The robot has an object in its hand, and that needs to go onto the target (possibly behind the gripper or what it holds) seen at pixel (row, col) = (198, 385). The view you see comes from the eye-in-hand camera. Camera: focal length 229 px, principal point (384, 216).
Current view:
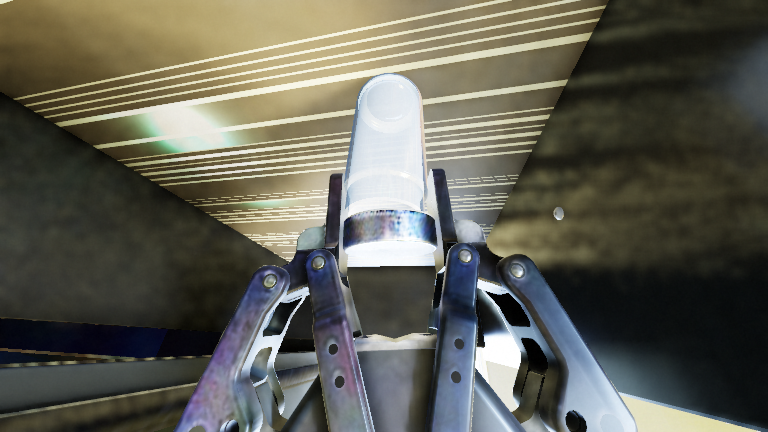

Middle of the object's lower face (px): (389, 223)
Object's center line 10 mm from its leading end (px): (389, 243)
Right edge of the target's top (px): (426, 200)
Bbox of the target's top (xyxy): [343, 172, 426, 218]
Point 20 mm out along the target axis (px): (383, 234)
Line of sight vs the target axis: 57°
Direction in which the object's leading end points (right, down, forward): [-0.03, -0.94, 0.33]
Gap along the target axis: 13 mm
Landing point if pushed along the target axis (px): (389, 202)

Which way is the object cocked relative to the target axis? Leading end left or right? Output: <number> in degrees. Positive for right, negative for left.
-4

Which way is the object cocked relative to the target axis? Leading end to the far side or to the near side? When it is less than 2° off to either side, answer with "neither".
Near side

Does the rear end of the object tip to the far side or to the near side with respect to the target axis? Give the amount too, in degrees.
10° to the far side

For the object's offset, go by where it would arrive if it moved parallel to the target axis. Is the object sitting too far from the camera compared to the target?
Yes

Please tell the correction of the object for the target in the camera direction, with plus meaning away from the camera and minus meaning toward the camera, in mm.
-3 mm
